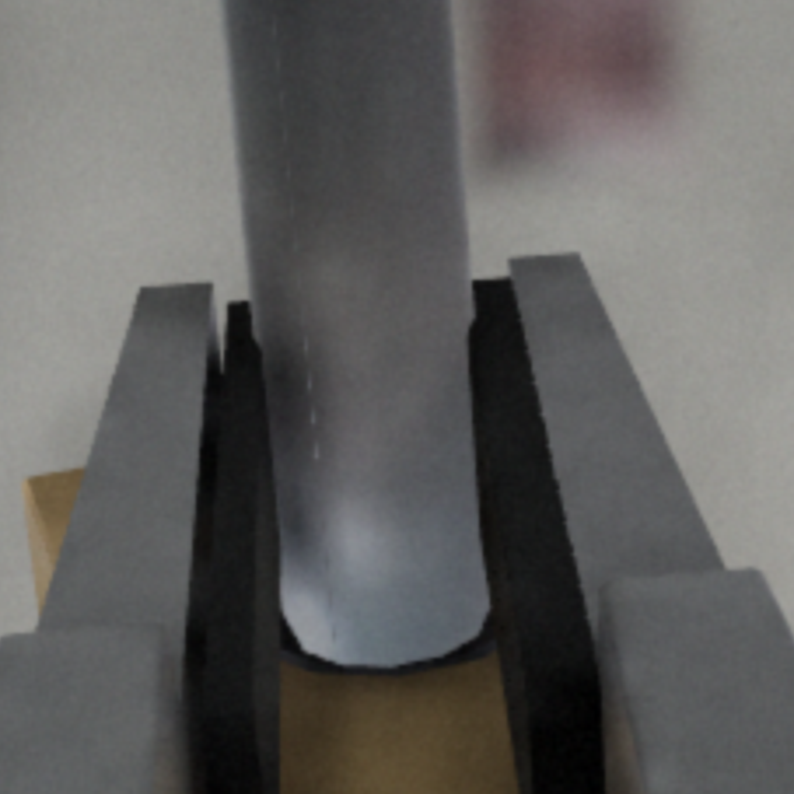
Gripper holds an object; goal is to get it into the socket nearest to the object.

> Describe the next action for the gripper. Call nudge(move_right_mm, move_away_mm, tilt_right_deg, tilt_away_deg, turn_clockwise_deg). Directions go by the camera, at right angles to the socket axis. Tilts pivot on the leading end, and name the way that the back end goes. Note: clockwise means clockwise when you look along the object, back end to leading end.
nudge(0.3, 3.7, 0, 0, 0)
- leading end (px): (391,627)
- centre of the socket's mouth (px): (394,601)
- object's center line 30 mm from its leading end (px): (345,117)
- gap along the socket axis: 0.2 mm
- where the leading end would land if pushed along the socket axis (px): (391,631)
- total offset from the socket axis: 3.7 mm
